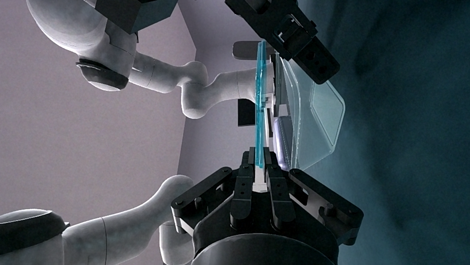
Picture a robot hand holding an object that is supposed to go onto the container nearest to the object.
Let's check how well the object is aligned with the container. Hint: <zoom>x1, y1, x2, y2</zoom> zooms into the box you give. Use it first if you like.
<zoom>180, 0, 430, 250</zoom>
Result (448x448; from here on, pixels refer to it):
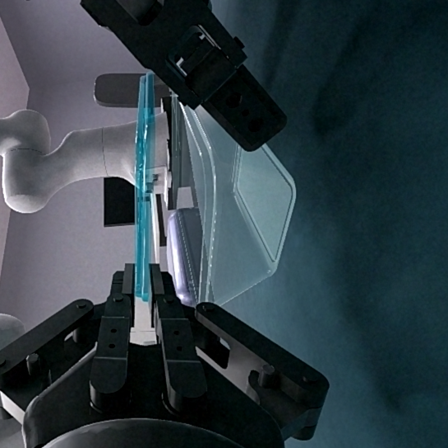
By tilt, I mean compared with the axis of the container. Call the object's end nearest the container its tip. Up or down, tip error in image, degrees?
Down 6°
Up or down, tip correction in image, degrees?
Up 6°
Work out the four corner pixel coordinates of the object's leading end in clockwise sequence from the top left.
(152, 64), (156, 142), (148, 322), (148, 199)
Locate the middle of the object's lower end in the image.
(150, 183)
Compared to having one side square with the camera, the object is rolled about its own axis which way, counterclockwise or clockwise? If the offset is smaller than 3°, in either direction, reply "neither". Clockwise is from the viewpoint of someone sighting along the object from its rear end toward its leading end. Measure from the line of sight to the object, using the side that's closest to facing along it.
clockwise
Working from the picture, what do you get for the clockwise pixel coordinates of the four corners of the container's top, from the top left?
(171, 79), (208, 170), (197, 329), (173, 203)
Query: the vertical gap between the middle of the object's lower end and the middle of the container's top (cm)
2.13 cm
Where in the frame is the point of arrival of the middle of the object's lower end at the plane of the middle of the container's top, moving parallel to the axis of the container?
(182, 179)
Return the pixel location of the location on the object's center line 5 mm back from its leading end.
(143, 183)
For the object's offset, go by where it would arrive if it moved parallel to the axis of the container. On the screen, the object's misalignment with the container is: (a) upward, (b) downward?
(a) upward
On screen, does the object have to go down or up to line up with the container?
Down
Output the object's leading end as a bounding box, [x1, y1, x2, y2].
[148, 64, 156, 322]
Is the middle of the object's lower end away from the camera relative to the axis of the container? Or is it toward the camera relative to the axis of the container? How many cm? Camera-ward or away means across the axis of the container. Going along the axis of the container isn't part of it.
Hard to tell from this view: somewhere between 0.40 cm toward and 1.90 cm away. A closer look or another angle would help.
